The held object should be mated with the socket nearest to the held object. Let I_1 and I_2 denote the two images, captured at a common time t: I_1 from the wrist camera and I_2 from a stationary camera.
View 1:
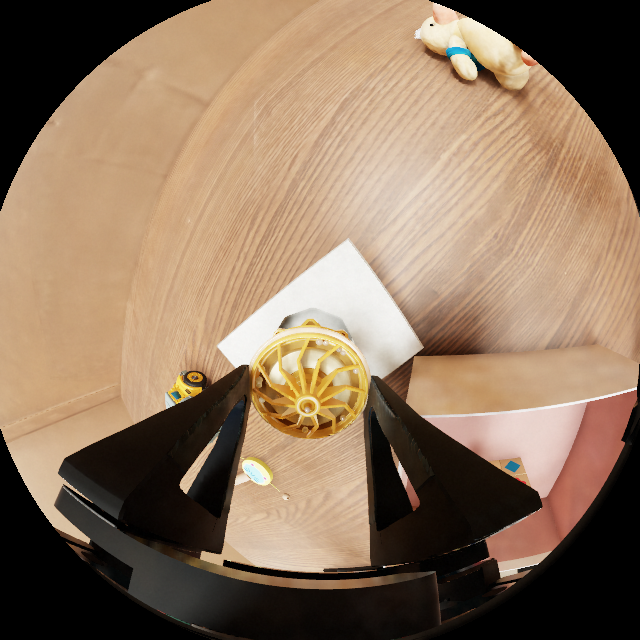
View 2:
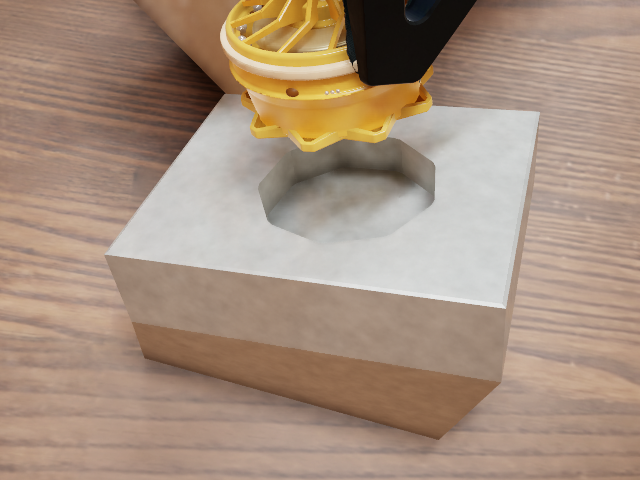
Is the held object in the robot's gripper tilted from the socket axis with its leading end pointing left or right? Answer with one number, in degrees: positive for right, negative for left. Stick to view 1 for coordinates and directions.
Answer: 0

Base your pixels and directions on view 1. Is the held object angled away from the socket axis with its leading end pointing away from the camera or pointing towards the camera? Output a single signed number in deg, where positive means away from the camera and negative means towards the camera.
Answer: 3
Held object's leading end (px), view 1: (310, 369)
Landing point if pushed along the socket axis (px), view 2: (348, 184)
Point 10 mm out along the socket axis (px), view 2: (343, 154)
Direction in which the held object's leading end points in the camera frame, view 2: [0.16, 0.73, 0.67]
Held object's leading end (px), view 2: (338, 96)
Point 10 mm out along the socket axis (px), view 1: (311, 355)
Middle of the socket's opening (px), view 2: (347, 184)
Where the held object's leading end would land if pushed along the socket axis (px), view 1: (311, 349)
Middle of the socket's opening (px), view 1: (312, 349)
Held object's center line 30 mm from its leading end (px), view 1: (307, 398)
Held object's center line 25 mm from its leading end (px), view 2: (323, 6)
